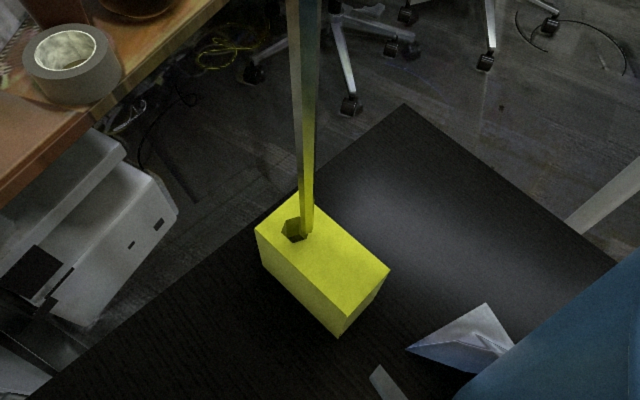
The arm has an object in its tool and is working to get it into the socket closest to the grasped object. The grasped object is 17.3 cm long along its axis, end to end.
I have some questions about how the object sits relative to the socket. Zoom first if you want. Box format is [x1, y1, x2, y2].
[250, 180, 350, 280]
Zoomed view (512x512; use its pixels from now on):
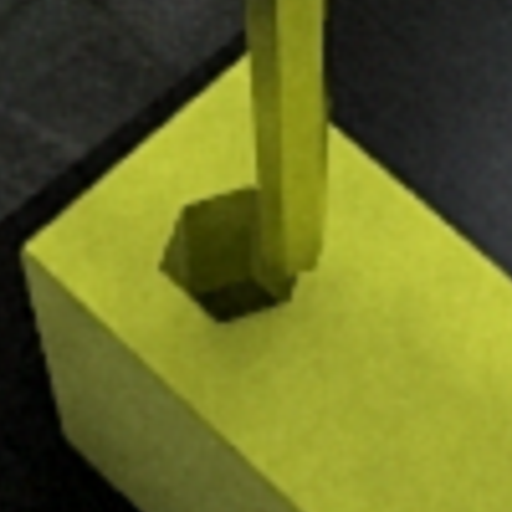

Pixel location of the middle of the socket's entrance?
x=235, y=253

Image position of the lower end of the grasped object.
x=294, y=250

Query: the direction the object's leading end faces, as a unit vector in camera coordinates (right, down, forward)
[0.01, 0.37, 0.93]

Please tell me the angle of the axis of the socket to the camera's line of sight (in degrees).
25

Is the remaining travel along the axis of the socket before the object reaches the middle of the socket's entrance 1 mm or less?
Yes

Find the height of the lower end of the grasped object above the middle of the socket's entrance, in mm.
1

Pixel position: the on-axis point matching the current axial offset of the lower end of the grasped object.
x=235, y=248

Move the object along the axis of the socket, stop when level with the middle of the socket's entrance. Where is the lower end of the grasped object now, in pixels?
x=294, y=255

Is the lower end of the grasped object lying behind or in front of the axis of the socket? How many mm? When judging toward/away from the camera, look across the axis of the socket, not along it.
0 mm

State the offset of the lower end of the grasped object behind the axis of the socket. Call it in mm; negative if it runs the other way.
0

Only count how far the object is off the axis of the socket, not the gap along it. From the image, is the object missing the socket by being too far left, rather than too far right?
No

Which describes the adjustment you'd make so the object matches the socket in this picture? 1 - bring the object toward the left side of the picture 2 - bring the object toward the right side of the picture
1

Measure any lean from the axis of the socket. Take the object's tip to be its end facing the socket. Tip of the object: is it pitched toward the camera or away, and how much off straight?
Away, 7°

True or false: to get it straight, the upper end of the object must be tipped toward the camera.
False

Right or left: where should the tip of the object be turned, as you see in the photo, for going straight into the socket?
left

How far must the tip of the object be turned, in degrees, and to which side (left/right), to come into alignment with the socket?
3 degrees, left
